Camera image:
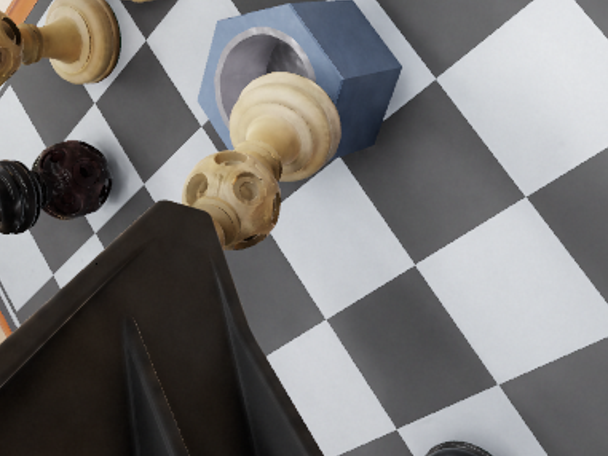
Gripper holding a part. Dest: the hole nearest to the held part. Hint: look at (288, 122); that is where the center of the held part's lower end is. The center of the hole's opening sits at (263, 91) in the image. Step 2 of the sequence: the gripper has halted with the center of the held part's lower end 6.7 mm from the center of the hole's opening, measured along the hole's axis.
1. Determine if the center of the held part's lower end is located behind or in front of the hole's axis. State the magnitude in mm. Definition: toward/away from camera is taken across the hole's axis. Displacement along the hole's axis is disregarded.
In front, 10 mm
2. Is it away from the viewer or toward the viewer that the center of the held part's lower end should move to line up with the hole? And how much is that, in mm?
Away, 10 mm
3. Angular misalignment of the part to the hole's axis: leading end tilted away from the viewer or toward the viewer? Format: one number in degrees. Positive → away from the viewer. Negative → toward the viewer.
+11
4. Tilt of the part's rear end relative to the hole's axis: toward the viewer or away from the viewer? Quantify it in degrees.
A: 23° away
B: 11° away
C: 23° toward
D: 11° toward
D
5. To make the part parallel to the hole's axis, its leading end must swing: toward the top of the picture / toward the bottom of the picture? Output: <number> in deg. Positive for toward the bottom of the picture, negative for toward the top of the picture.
+17
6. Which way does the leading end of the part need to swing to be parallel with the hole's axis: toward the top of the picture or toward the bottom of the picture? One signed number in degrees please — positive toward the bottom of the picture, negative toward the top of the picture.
+17
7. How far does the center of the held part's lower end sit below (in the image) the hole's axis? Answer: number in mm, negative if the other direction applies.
+10
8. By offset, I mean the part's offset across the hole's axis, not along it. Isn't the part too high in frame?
No
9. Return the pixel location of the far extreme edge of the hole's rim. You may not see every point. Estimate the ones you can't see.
(220, 101)
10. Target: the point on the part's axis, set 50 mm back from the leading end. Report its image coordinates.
(213, 216)
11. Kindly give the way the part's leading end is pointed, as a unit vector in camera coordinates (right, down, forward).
[0.43, -0.42, 0.80]
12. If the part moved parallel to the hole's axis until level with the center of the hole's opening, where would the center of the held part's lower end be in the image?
(302, 119)
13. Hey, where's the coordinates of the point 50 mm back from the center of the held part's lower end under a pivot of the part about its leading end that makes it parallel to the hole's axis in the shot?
(156, 157)
